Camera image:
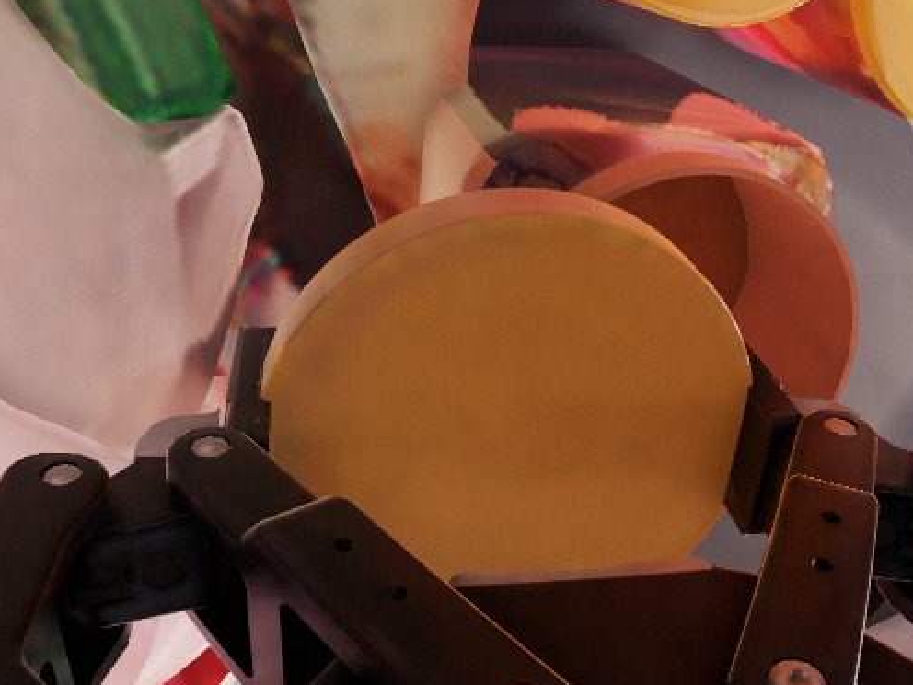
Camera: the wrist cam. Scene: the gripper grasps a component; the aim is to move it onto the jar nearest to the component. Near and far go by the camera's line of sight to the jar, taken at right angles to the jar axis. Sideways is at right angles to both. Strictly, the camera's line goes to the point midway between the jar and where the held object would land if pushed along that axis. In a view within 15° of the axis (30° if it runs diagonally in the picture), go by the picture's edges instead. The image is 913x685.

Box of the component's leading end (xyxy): [257, 188, 729, 605]
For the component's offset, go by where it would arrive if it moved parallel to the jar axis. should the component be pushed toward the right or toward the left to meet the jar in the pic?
toward the right
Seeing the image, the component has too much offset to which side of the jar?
The left
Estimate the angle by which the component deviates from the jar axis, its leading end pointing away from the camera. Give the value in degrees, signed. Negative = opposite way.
1.5
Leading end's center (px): (502,423)
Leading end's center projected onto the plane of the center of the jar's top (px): (490,393)
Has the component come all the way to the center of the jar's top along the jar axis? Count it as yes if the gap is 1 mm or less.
No
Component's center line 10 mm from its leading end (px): (513,457)
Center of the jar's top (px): (683,367)
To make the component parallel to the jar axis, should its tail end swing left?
No
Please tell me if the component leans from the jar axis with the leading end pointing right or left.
Right
